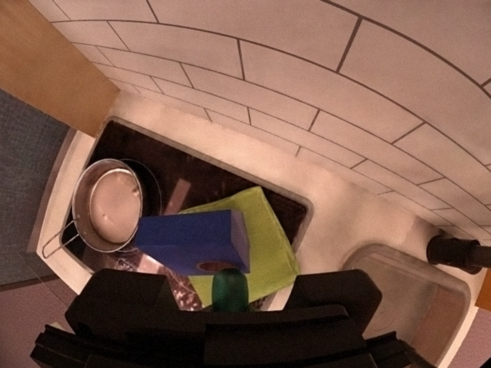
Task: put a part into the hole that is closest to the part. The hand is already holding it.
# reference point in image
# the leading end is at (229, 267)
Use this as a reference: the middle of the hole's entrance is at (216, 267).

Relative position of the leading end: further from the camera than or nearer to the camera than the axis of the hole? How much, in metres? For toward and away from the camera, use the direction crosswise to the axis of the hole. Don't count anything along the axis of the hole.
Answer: Unclear from this view: somewhere between 0.013 m nearer and 0.000 m. I'd look again from closer, or from another side.
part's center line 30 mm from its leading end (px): (229, 307)
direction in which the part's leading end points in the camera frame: [-0.02, -0.81, 0.59]
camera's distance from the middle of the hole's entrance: 17.7 cm
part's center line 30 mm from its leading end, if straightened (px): (230, 307)
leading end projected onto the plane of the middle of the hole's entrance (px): (229, 266)
